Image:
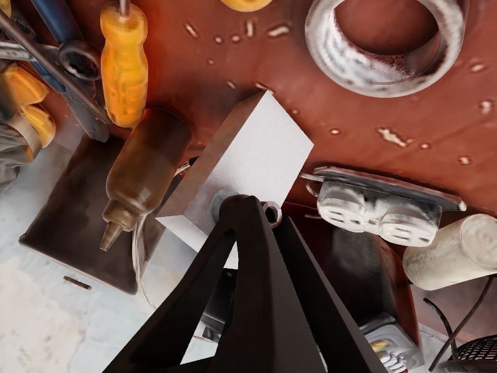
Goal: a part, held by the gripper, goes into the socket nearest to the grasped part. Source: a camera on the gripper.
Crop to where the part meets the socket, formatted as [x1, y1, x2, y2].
[200, 170, 300, 270]
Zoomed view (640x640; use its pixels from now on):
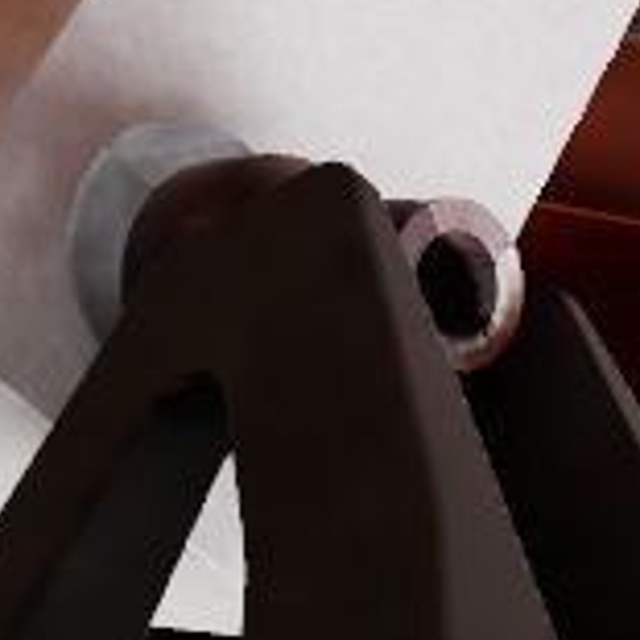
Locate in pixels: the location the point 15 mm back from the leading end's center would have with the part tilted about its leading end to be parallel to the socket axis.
[355, 271]
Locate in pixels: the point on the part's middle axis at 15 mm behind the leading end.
[359, 289]
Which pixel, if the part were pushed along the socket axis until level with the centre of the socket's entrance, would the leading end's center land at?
[196, 286]
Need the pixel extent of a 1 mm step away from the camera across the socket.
12.7
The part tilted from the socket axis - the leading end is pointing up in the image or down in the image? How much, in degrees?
4 deg up
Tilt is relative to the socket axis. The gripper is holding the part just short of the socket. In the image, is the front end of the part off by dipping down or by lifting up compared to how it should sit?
up
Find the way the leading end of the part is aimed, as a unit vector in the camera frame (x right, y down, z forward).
[-0.62, 0.04, 0.79]
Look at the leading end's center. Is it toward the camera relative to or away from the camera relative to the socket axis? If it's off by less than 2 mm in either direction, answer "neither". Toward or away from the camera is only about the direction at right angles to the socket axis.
neither
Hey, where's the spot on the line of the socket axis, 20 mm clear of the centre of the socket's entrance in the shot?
[383, 240]
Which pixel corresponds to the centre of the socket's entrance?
[190, 260]
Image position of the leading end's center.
[212, 284]
